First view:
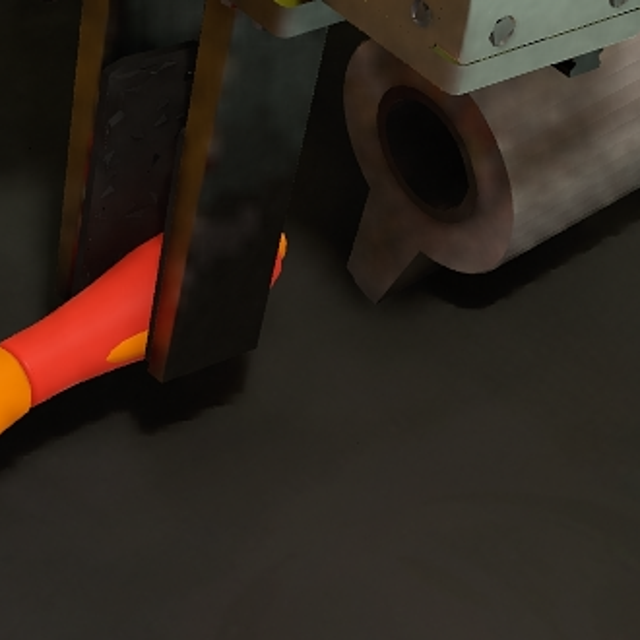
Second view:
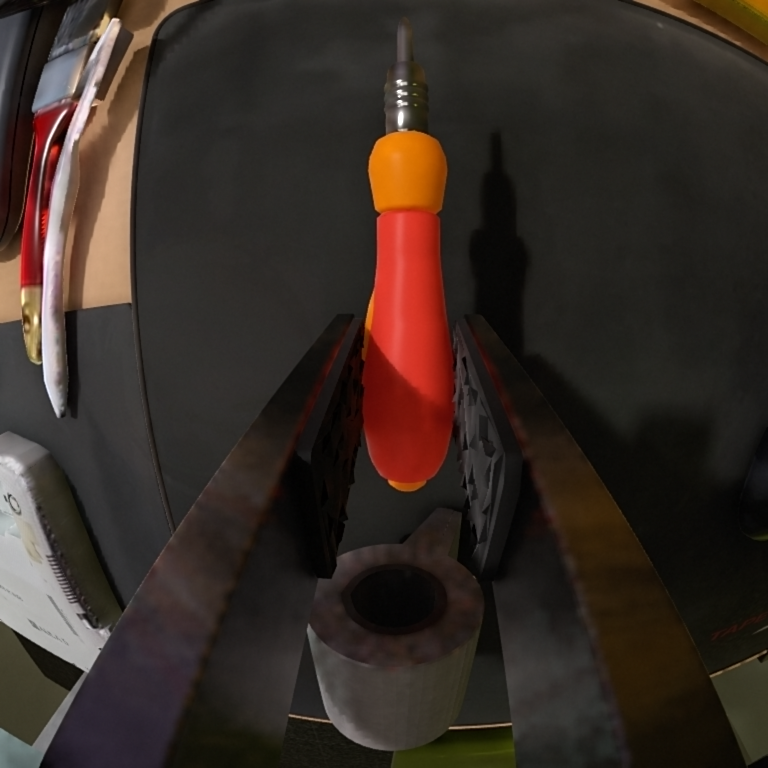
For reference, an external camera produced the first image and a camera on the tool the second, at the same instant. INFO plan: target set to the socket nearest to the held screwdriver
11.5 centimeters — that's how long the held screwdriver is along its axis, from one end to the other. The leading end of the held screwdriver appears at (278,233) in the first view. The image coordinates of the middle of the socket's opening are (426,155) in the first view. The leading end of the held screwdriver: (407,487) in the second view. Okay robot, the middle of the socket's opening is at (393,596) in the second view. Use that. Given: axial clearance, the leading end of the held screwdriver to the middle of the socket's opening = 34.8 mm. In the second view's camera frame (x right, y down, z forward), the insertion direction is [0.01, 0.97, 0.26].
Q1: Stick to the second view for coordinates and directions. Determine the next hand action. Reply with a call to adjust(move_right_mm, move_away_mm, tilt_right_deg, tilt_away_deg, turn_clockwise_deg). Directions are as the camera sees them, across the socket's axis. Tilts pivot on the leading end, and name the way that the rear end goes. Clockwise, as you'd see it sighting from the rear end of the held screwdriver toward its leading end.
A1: adjust(-3.1, -2.8, 0, 0, 0)
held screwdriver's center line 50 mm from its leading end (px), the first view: (68,346)
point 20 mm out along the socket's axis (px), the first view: (348,198)
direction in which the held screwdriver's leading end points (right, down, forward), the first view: [0.76, -0.44, 0.48]
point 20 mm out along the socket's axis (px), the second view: (393,542)
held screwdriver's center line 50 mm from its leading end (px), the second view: (408,273)
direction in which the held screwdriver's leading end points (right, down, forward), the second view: [0.01, 0.97, 0.25]
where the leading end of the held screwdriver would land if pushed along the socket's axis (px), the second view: (404,589)
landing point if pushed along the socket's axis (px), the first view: (416,159)
